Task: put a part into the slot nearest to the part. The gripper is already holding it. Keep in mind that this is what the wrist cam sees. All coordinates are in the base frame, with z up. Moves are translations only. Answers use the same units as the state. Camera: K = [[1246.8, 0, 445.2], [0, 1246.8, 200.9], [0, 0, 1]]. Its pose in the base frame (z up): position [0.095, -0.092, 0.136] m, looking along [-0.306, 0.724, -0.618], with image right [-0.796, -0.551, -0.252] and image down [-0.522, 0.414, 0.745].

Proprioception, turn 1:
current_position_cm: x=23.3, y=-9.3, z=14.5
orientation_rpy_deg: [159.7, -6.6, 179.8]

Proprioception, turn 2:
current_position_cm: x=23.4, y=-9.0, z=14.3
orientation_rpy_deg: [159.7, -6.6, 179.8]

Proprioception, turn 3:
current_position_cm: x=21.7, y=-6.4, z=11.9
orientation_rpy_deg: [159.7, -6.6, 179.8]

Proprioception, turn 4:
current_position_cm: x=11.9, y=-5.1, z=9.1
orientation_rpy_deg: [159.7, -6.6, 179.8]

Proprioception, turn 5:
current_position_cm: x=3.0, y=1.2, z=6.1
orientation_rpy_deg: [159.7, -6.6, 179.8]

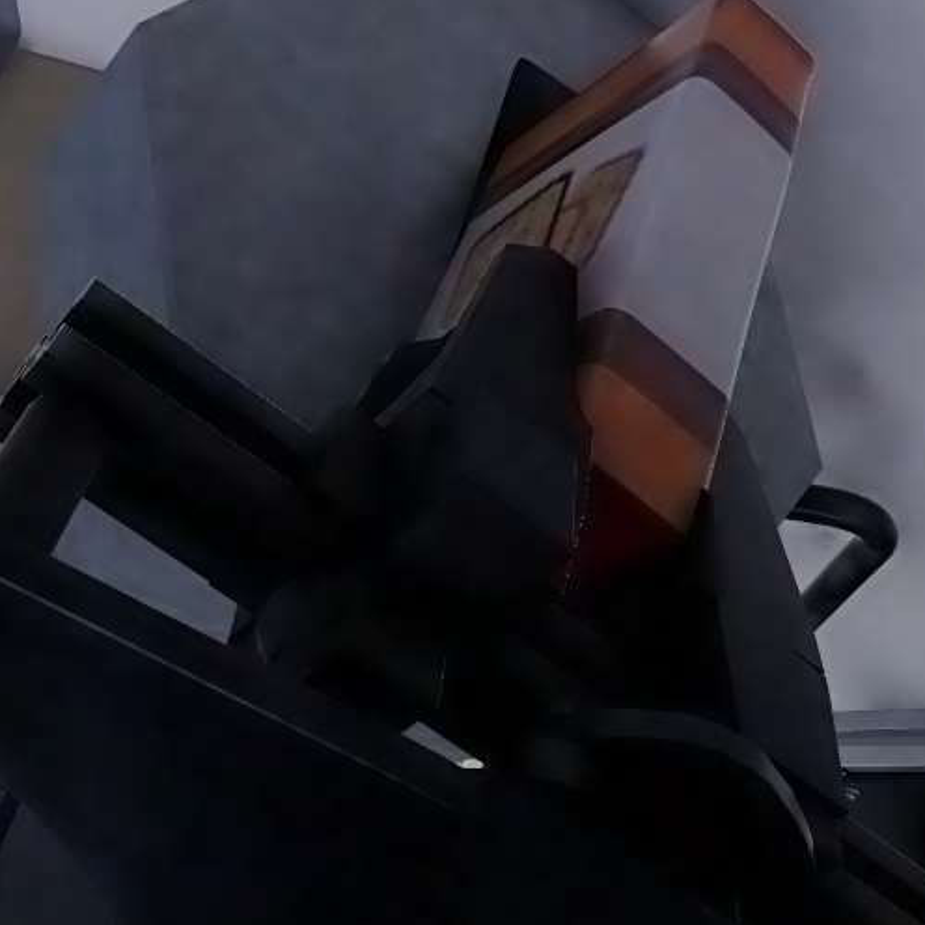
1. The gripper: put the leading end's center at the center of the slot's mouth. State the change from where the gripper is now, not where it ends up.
x=-0.5, y=0.1, z=-2.0

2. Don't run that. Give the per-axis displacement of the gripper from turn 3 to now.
x=-18.7, y=7.6, z=-5.8

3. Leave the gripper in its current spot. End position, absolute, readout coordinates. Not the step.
x=3.0, y=1.2, z=6.1
